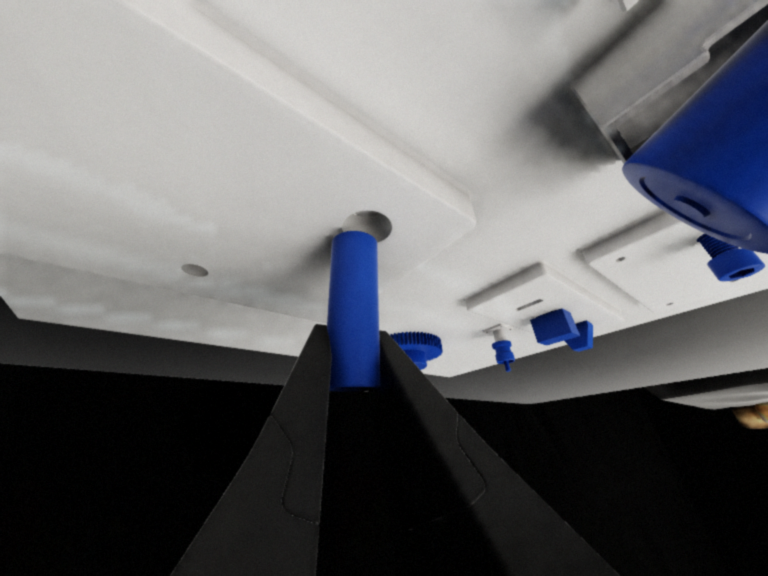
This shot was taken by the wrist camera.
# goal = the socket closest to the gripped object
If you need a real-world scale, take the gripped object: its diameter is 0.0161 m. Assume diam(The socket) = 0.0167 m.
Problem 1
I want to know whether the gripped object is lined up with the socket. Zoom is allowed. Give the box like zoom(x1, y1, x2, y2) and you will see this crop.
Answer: zoom(160, 140, 460, 440)
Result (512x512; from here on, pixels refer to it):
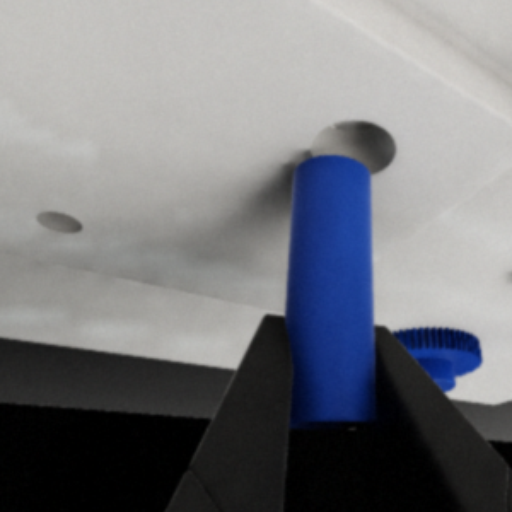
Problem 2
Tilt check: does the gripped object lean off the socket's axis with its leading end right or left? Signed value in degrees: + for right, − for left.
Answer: 1
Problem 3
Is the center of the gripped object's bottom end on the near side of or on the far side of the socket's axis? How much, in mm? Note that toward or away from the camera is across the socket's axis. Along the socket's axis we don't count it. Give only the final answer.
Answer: 5.5 mm to the far side
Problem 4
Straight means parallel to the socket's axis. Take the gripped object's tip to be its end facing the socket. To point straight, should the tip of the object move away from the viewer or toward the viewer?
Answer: away
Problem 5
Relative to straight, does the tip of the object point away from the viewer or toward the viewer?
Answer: toward
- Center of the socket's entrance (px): x=353, y=151
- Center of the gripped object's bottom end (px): x=332, y=176
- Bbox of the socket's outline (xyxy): [311, 121, 394, 178]
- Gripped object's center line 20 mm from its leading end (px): x=330, y=264
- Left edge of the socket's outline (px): x=311, y=151
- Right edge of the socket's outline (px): x=395, y=151
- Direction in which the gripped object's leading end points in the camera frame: [-0.03, -0.91, 0.42]
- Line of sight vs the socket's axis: 48 deg
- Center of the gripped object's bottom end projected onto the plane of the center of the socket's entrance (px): x=332, y=169
